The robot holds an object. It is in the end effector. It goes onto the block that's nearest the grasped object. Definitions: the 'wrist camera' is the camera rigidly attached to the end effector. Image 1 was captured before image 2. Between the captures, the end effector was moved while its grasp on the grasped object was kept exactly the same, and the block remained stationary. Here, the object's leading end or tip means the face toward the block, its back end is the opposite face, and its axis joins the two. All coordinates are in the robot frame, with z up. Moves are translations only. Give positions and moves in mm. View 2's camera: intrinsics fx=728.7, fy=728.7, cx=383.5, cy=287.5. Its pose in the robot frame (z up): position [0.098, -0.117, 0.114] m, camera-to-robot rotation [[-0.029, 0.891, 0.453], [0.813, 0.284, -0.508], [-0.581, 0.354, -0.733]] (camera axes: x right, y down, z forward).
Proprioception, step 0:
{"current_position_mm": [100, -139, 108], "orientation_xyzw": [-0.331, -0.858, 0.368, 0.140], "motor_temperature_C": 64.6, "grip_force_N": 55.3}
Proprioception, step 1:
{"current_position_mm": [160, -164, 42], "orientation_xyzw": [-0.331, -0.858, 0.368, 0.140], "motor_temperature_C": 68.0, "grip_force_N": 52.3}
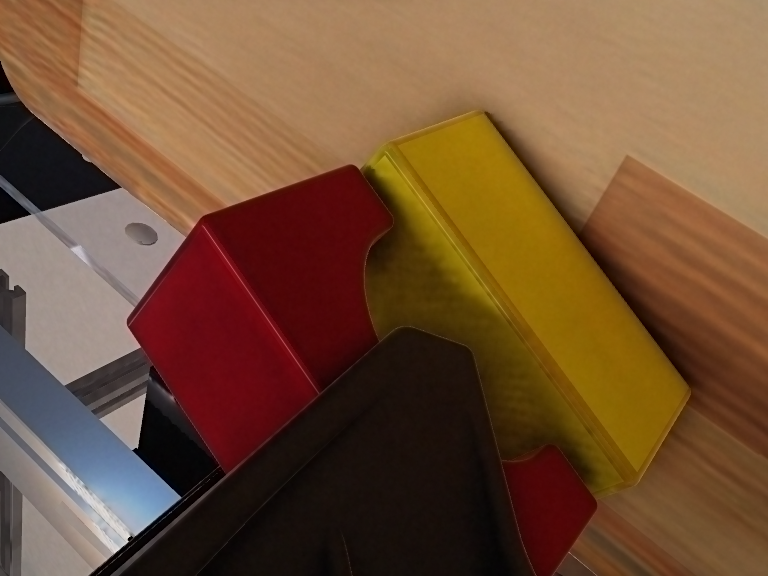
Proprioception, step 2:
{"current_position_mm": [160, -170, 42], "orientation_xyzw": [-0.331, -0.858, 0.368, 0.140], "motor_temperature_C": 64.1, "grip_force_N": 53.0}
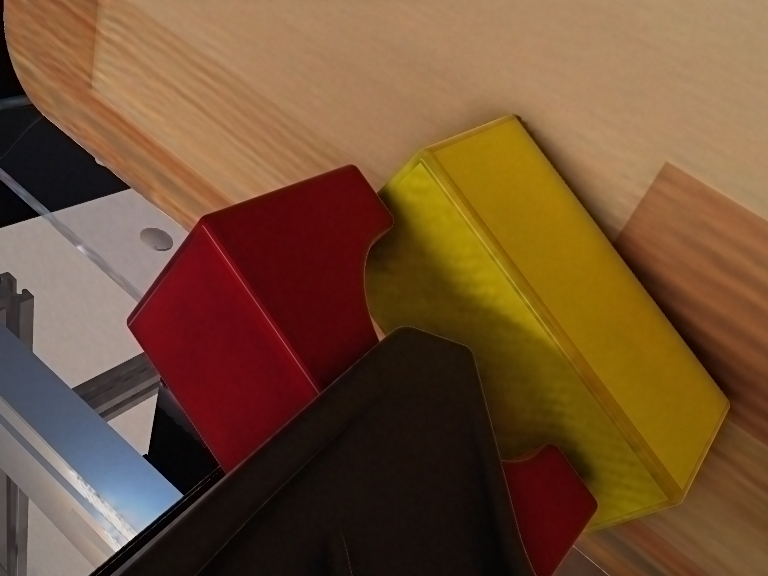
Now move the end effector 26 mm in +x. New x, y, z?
[186, -170, 42]
